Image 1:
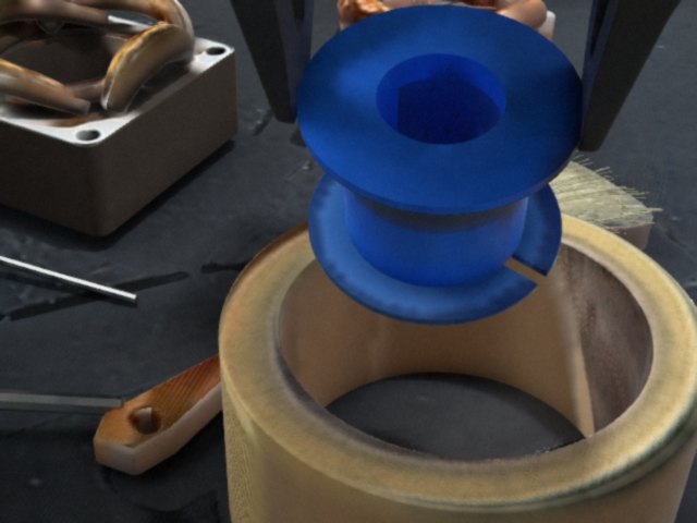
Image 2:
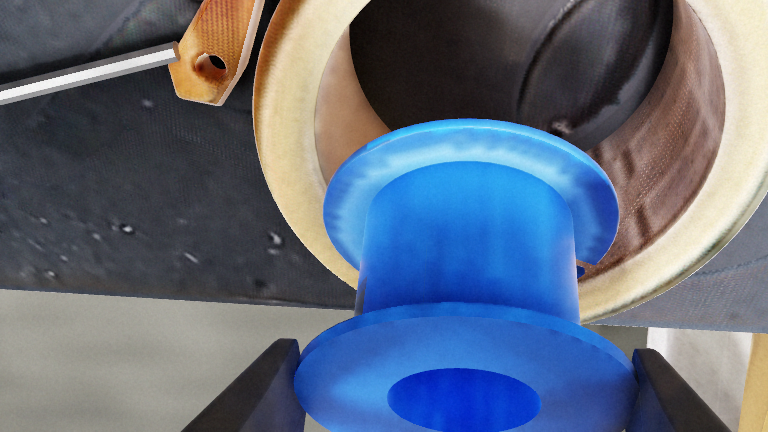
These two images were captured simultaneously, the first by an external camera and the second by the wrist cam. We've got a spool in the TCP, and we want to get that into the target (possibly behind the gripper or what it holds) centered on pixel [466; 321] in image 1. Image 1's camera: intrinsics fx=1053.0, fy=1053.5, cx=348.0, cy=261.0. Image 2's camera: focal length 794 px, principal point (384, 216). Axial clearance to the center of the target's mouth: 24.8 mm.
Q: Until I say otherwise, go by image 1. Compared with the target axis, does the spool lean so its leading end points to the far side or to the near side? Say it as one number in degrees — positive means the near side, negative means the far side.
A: -16.7
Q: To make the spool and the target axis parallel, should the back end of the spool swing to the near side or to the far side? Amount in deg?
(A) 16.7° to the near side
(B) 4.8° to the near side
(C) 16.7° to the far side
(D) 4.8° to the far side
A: C
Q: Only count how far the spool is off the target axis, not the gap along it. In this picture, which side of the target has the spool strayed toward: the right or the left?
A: It has strayed toward the left.
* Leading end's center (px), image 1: (434, 222)
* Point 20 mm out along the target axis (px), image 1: (474, 244)
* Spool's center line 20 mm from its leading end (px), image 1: (438, 152)
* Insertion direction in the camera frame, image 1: [-0.02, 0.81, 0.59]
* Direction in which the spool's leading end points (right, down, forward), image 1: [0.03, 0.61, 0.79]
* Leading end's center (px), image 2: (468, 219)
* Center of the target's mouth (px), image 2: (513, 142)
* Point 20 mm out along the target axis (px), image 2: (517, 200)
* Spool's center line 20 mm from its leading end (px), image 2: (466, 320)
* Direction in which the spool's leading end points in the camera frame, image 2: [0.08, -0.79, 0.60]
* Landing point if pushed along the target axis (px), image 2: (470, 146)
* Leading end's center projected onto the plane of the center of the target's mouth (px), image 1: (425, 319)
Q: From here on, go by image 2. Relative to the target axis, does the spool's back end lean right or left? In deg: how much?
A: 0.6° left
